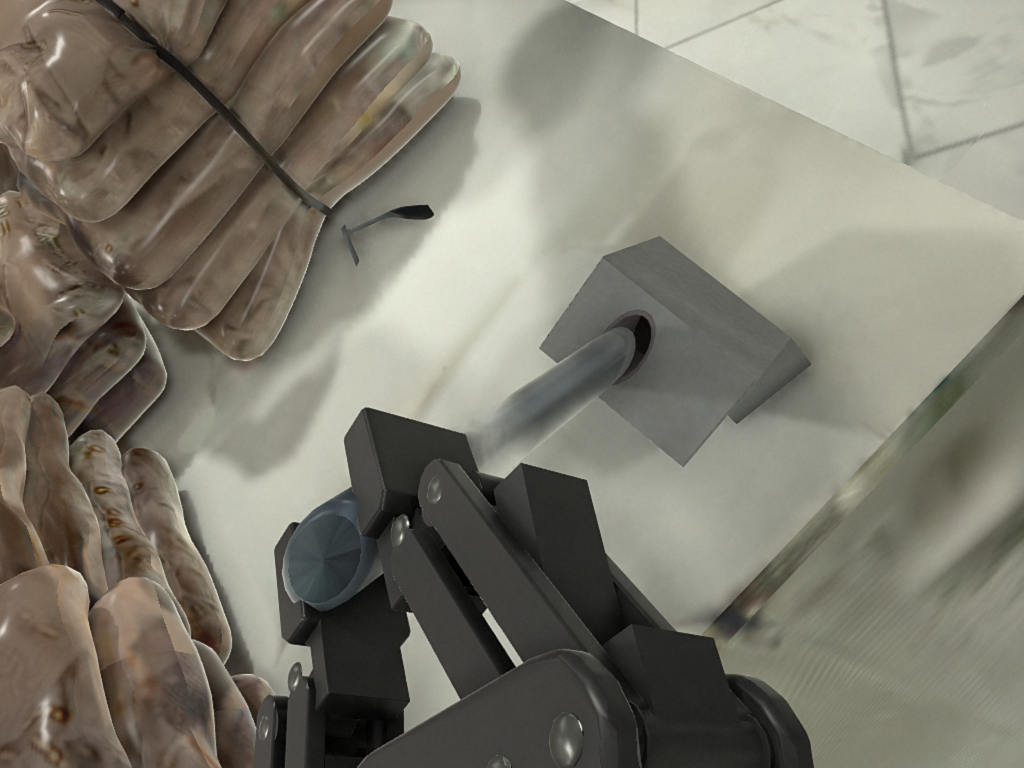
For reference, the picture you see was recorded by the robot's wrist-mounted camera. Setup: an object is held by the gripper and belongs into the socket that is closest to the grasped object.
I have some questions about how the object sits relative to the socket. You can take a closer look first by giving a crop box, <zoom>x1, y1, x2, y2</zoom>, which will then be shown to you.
<zoom>460, 270, 670, 480</zoom>
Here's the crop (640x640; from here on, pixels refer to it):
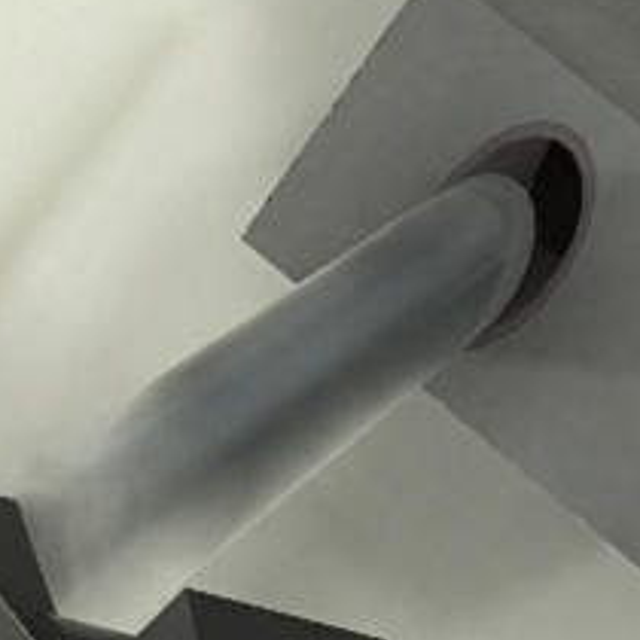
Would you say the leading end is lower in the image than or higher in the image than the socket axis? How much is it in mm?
Lower, 2.1 mm
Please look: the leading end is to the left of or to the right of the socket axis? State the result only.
Left
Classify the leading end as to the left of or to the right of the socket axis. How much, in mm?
Left, 2.5 mm
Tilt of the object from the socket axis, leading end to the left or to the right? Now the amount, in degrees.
Left, 1.0 deg
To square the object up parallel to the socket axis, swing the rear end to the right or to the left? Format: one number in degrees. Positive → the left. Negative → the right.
1.0
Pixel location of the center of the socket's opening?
(497, 238)
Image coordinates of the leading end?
(458, 266)
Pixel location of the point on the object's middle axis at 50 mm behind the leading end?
(254, 415)
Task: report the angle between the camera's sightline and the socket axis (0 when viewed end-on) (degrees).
21.2 deg
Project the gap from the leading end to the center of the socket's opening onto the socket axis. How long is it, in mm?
3.3 mm
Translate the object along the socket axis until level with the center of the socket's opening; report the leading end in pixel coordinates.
(469, 258)
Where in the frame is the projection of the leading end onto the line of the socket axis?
(486, 245)
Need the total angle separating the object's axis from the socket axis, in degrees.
1.2 deg
